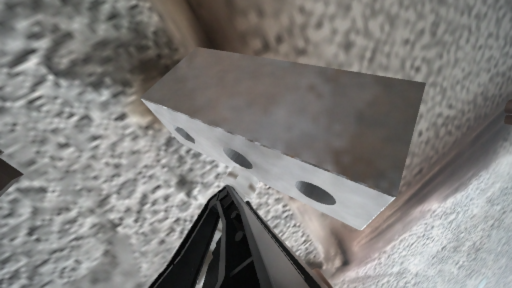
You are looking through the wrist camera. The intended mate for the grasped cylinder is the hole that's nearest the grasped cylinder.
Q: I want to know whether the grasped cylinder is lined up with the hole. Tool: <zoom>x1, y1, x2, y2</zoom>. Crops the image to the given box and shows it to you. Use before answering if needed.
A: <zoom>200, 140, 310, 250</zoom>
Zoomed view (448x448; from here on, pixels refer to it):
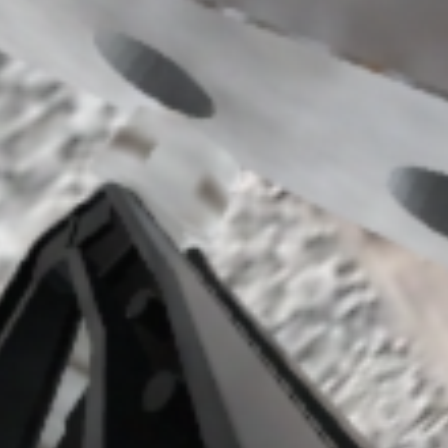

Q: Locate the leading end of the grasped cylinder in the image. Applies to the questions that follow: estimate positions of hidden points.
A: (189, 140)

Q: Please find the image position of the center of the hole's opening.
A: (153, 75)

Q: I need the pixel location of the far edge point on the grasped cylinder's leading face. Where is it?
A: (179, 150)

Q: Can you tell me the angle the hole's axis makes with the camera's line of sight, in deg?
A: 72.7 deg

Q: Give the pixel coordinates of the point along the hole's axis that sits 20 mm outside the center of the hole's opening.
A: (69, 196)

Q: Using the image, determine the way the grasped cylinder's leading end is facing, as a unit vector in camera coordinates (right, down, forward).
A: [0.50, -0.77, 0.39]

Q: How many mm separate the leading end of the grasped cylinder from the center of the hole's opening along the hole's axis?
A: 6 mm

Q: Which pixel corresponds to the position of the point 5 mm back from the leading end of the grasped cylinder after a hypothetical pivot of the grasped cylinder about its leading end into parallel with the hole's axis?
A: (169, 171)

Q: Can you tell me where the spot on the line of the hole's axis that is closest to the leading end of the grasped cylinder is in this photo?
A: (130, 107)

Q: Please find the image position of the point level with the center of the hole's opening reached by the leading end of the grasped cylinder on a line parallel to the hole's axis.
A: (210, 106)

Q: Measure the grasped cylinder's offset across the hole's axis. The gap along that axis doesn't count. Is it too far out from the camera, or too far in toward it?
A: Too far in toward the camera, 3 mm.

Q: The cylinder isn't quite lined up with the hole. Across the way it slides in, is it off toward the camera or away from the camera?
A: toward

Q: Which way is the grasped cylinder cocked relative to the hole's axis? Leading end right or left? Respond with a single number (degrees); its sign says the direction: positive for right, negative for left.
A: -0.8
